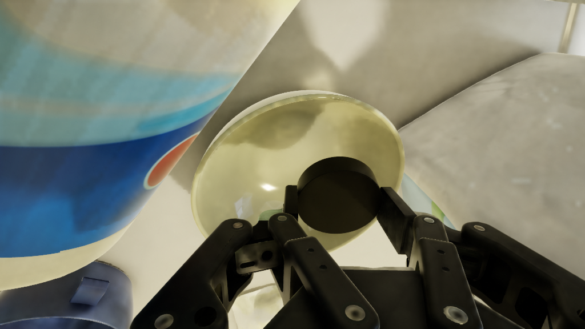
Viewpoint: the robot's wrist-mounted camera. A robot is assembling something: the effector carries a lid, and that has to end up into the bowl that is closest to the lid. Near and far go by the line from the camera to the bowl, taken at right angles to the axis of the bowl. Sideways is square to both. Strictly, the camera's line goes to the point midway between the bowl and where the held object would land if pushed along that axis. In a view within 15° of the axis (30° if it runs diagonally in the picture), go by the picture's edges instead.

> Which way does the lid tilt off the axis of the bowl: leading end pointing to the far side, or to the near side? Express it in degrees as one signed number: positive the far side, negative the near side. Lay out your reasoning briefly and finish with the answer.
Leading end at (336, 189)
10 mm back along its center line: (338, 200)
If it were straight, that would be at (342, 200)
The difference has a component of 1.4 px to the near side
At about 1.12 px/mm, that's 1.4 / 1.12 = 1.2 mm
Its rear end leans asin(1.2 / 10) = 7° that way, so its leading end points to the far side
Answer: 7
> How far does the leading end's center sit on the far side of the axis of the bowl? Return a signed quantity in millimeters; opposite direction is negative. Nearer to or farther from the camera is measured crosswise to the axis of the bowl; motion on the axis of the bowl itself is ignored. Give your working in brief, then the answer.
Leading end at (336, 189), bowl at (304, 198)
Gap along the axis ≈ 8.8 mm
Pushed straight in, it lands at (331, 180)
Its miss has a component of 5.0 px to the near side
Scale that way ≈ 1.08 px/mm
Offset = 5.0 / 1.08 = 4.6 mm
Answer: -4.6
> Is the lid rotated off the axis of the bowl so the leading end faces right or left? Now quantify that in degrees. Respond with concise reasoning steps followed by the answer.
Leading end at (336, 189)
10 mm back along its center line: (338, 200)
If it were straight, that would be at (342, 200)
The difference has a component of 3.5 px left
At about 1.71 px/mm, that's 3.5 / 1.71 = 2.0 mm
Its rear end leans asin(2.0 / 10) = 12° that way, so its leading end points right
Answer: right, 12°
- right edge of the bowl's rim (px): (401, 153)
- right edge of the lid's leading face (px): (375, 177)
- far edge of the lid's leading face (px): (346, 216)
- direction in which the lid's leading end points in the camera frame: [0.00, -0.57, 0.82]
